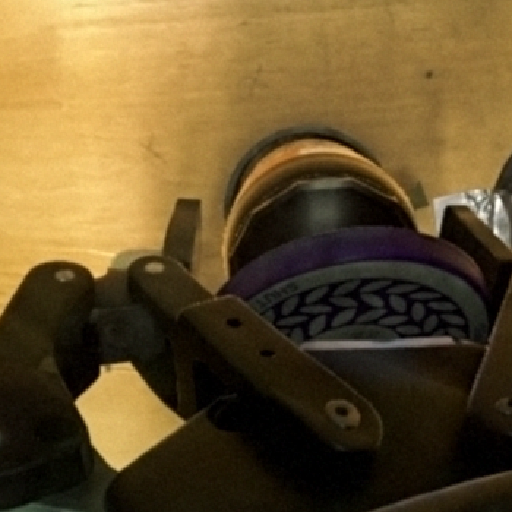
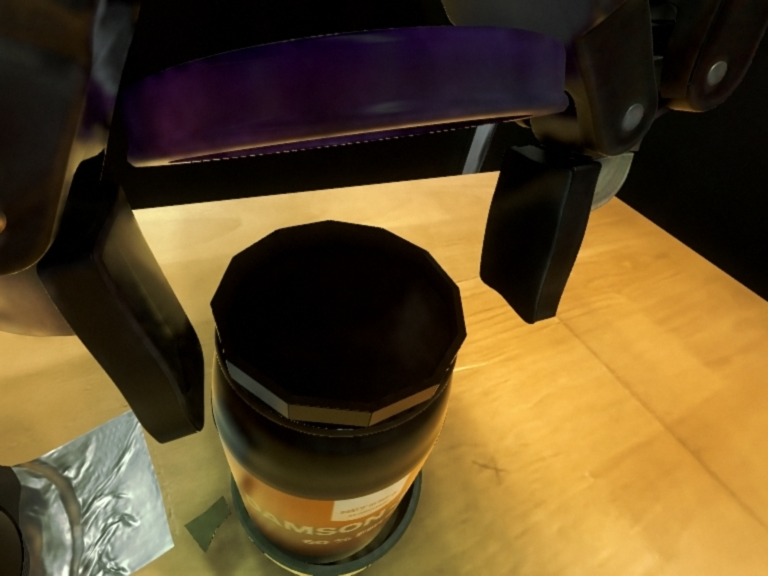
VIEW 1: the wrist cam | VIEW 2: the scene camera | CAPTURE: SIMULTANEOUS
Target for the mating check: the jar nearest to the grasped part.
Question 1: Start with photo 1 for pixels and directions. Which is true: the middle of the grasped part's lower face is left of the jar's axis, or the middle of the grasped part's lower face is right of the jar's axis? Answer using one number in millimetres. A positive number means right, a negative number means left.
0.5

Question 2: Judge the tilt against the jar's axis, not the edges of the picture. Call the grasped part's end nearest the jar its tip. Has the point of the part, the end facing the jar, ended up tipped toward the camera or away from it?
Toward the camera

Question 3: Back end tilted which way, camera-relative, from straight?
Away from the camera.

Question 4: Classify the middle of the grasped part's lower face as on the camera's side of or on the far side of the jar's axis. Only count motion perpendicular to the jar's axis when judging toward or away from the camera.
Far side

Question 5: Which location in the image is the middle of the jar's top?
[330, 280]

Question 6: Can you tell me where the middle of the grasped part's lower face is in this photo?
[346, 335]

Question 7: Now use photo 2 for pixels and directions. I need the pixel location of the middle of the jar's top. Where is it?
[345, 294]

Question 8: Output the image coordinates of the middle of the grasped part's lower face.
[353, 140]

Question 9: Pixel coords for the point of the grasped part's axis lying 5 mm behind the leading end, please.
[348, 108]

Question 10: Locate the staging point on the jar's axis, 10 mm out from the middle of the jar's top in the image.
[349, 264]

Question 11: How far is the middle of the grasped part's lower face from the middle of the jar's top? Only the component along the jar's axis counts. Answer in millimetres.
37.5 mm

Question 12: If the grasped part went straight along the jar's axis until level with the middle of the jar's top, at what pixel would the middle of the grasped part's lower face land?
[337, 289]

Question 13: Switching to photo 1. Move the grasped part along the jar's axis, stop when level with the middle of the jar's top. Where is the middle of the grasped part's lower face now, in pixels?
[334, 287]
